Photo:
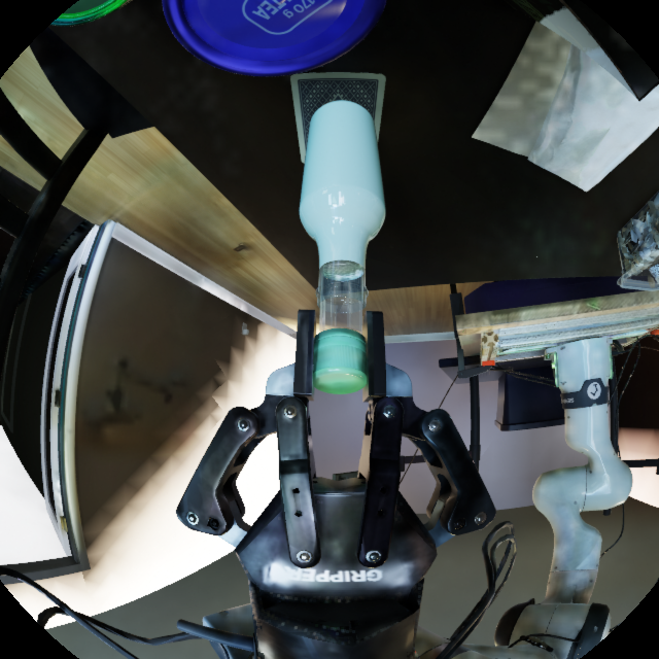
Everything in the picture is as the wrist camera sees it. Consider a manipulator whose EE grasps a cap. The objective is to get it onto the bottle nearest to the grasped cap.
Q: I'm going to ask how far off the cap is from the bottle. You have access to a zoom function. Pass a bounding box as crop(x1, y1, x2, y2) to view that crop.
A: crop(290, 310, 400, 420)
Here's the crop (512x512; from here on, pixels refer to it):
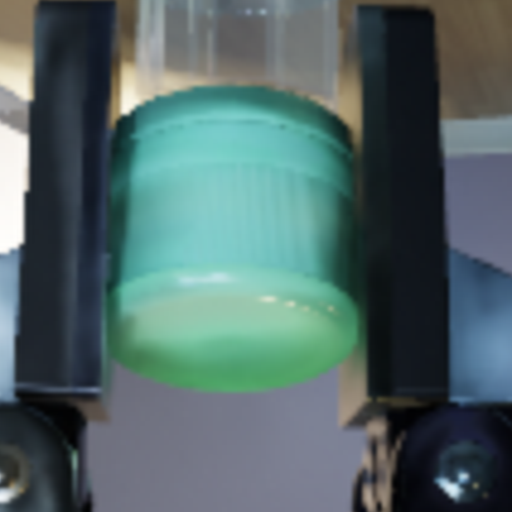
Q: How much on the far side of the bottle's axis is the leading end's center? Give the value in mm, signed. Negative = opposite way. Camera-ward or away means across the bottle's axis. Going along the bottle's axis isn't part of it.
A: 2
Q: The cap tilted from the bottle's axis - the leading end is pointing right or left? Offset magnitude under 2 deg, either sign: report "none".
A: none
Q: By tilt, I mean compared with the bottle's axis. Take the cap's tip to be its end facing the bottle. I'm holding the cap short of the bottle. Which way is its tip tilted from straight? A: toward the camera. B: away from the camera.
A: B
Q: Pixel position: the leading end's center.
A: [231, 157]
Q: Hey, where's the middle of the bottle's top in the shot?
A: [239, 105]
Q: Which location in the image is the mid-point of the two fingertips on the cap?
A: [232, 36]
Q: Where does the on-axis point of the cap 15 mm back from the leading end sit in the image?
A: [229, 292]
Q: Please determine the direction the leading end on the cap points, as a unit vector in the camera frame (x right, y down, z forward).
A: [0.03, -0.81, 0.58]
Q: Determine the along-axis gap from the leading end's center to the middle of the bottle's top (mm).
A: 5
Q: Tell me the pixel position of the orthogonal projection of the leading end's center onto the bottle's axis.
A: [239, 152]
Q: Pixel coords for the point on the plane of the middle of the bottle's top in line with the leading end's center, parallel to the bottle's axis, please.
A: [231, 111]
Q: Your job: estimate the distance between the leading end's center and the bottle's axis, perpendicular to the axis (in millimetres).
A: 3
